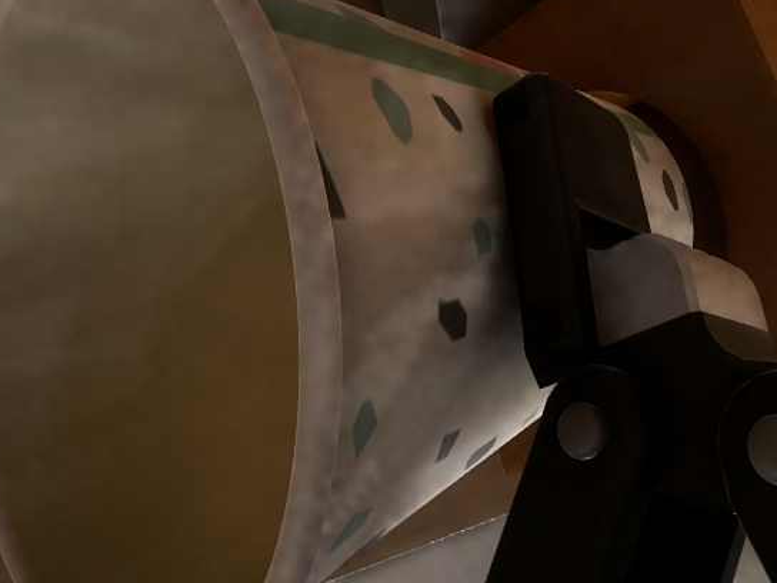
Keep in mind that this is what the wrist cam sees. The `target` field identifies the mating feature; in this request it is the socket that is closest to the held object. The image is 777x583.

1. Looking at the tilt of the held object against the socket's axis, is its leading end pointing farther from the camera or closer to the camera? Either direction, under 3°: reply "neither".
farther
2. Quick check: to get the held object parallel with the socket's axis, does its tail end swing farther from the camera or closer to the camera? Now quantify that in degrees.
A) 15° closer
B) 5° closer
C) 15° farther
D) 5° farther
D
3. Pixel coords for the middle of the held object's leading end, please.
[571, 225]
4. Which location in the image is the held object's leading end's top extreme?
[556, 99]
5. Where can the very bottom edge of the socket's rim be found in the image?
[603, 389]
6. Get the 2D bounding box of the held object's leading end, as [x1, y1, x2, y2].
[472, 97, 694, 353]
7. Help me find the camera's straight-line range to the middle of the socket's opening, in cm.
17.7 cm
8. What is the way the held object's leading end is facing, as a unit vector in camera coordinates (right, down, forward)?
[0.62, -0.02, 0.79]
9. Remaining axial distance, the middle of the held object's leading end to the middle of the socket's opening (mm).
5 mm
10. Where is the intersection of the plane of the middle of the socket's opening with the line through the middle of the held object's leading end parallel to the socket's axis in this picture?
[583, 224]
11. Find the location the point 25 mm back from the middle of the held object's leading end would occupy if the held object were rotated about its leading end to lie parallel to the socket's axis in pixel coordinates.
[501, 231]
